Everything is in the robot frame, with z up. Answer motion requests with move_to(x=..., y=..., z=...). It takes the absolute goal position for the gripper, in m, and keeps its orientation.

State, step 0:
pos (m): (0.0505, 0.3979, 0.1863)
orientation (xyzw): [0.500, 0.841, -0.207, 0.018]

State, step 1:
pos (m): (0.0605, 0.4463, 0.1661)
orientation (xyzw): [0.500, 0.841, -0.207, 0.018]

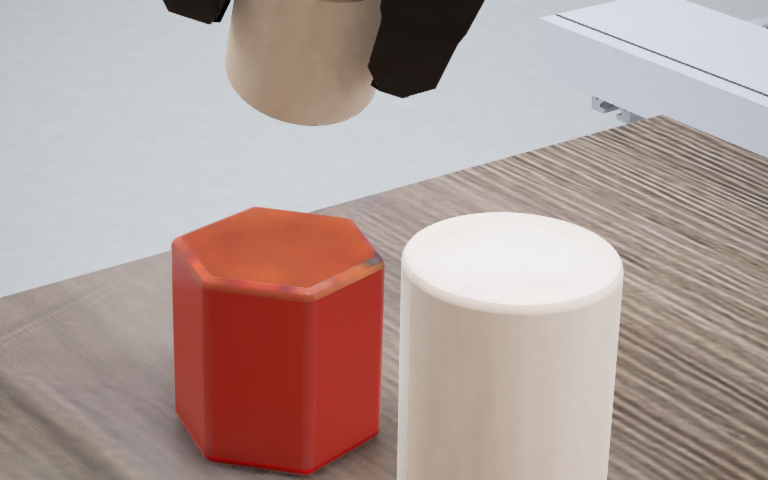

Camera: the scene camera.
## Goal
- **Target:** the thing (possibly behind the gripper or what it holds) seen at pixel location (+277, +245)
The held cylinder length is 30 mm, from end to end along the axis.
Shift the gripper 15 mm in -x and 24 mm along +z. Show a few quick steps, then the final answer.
Now at (0.0605, 0.4463, 0.1661)
Move by (-0.0150, 0.0000, 0.0240)
x: 0.0605 - 0.0150 = 0.0455
y: 0.4463 + 0.0000 = 0.4463
z: 0.1661 + 0.0240 = 0.1901
=> move_to(x=0.0455, y=0.4463, z=0.1901)
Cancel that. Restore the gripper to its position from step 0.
move_to(x=0.0505, y=0.3979, z=0.1863)
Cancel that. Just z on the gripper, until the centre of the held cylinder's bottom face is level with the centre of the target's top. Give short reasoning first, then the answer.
Now at (0.0605, 0.4463, 0.1661)
Move by (0.0000, 0.0000, -0.0363)
x: 0.0605 + 0.0000 = 0.0605
y: 0.4463 + 0.0000 = 0.4463
z: 0.1661 - 0.0363 = 0.1298
=> move_to(x=0.0605, y=0.4463, z=0.1298)
